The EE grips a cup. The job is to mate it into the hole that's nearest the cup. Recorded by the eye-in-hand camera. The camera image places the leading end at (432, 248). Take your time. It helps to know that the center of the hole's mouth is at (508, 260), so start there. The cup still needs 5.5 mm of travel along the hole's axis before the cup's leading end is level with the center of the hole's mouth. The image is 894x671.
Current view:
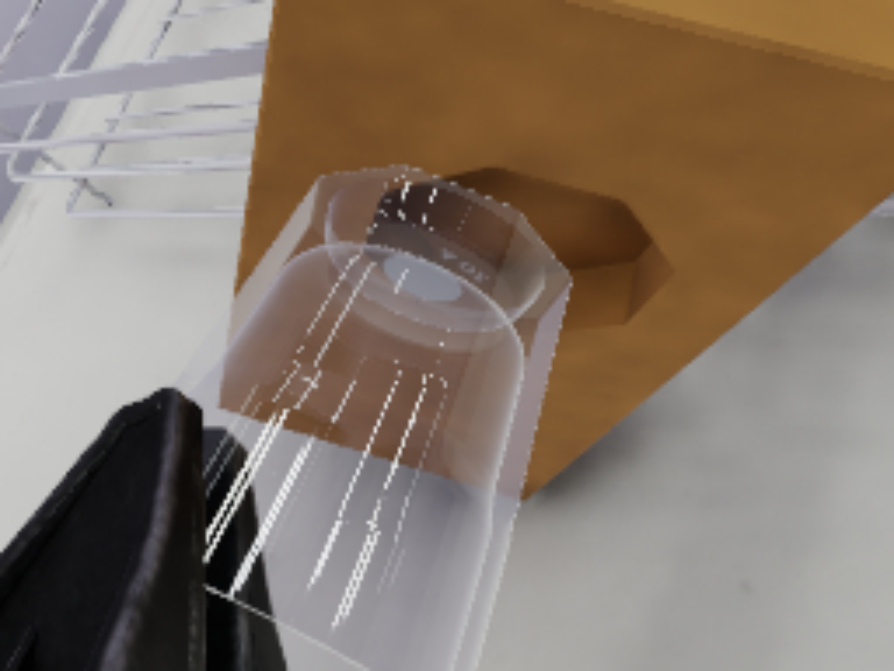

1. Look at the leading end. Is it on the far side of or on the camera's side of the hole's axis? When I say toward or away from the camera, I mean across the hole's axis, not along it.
Camera's side
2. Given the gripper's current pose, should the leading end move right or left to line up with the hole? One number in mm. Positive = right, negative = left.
13.0
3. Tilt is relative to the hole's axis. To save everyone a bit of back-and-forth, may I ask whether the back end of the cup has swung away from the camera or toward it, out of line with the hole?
Away
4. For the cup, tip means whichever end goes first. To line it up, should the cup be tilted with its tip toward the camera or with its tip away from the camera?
Tilt it 3° with its tip away from the camera.
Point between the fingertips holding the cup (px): (132, 452)
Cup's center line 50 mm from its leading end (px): (314, 507)
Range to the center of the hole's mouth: 19.3 cm
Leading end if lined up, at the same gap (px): (502, 287)
